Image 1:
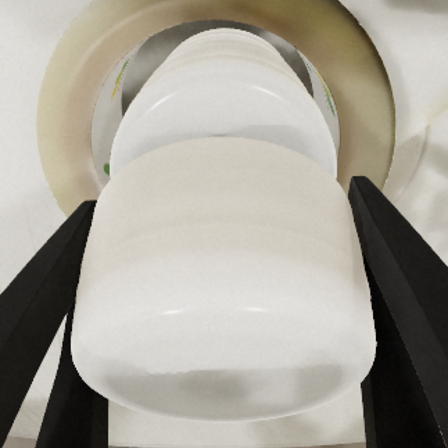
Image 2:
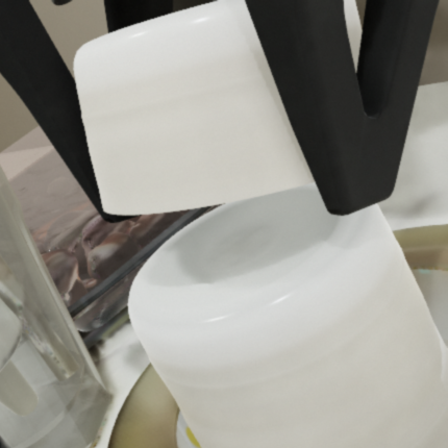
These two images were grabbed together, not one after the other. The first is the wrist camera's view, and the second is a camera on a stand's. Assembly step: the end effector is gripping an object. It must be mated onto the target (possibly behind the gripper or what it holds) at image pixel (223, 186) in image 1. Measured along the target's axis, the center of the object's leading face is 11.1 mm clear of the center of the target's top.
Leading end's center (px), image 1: (223, 239)
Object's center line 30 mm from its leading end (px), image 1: (223, 377)
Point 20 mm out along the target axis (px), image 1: (222, 234)
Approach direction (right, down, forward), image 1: [-0.05, -0.56, 0.83]
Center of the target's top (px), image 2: (238, 244)
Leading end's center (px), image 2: (236, 178)
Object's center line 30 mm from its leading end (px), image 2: (205, 24)
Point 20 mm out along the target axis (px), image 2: (194, 158)
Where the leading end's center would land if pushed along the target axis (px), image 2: (259, 224)
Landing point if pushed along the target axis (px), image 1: (223, 213)

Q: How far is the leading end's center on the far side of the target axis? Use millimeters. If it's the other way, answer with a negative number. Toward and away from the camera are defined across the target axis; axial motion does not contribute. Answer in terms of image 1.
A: 6.8

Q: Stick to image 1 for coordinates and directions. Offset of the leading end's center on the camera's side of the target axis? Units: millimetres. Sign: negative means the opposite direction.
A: -6.8

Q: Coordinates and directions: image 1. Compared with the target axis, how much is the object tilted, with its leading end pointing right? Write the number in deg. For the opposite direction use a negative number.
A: 0

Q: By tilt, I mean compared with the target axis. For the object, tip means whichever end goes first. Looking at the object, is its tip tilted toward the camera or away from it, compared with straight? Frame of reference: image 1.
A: toward

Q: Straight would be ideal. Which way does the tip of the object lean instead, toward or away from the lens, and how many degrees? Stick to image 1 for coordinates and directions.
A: Toward the lens, 19°

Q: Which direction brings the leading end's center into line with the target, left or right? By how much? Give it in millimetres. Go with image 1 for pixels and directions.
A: Left, 0.1 mm
